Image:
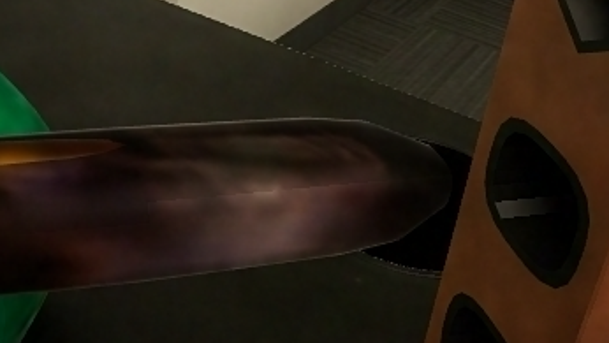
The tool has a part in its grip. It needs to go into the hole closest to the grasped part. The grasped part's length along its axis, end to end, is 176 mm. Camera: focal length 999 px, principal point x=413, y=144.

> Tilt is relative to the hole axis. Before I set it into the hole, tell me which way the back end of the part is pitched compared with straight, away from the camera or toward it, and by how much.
Toward the camera by 4°
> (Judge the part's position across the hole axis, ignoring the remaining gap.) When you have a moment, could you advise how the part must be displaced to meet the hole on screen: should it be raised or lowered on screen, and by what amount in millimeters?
Lowered, 5.3 mm
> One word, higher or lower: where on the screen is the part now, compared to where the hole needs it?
higher
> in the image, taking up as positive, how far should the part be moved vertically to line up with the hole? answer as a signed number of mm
-5.3 mm
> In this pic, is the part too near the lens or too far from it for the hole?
Too far
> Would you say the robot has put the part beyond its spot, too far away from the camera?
Yes
